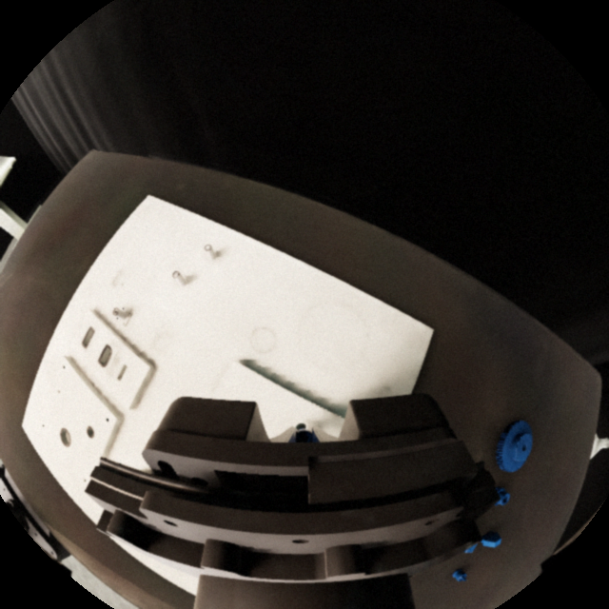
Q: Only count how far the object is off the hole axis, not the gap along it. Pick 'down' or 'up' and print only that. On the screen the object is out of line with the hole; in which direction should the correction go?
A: up

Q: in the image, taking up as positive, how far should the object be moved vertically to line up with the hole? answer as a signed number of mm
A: +1.5 mm
